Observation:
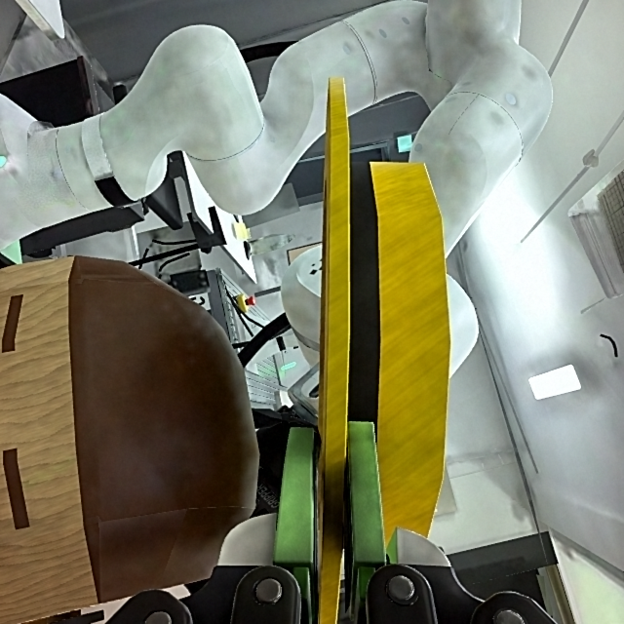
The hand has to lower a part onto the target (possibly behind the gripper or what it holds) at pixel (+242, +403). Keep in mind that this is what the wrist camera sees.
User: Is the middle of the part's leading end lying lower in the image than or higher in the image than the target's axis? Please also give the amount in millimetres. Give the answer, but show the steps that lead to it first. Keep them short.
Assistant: Leading end at [321, 352], target at [242, 403]
Gap along the axis ≈ 39.3 mm
Pushed straight on, it lands at [227, 377]
Its miss has a component of 29.0 px toward the top of the picture
Scale that way ≈ 2.42 px/mm
Offset = 29.0 / 2.42 = 12.0 mm
=> higher, 12.0 mm
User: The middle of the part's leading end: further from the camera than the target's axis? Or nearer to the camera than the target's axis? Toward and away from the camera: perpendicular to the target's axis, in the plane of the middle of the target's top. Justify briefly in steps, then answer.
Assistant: Leading end at [321, 352], target at [242, 403]
Gap along the axis ≈ 39.3 mm
Pushed straight on, it lands at [227, 377]
Its miss has a component of 8.2 px nearer to the camera
Scale that way ≈ 0.54 px/mm
Offset = 8.2 / 0.54 = 15.2 mm
=> nearer
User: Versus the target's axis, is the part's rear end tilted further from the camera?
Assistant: yes
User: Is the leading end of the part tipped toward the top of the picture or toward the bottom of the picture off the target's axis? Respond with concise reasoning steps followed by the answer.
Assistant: Leading end at [321, 352]
30 mm back along its center line: [396, 354]
If it were straight, that would be at [394, 333]
The difference has a component of 20.8 px toward the bottom of the picture
At about 2.53 px/mm, that's 20.8 / 2.53 = 8.2 mm
Its rear end leans asin(8.2 / 30) = 16° that way, so its leading end points toward the top of the picture
=> up
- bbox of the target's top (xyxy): [219, 337, 263, 464]
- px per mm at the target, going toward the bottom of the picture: 2.4
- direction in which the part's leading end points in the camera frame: [-1.00, -0.02, 0.01]
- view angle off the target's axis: 78°
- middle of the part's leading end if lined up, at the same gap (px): [331, 380]
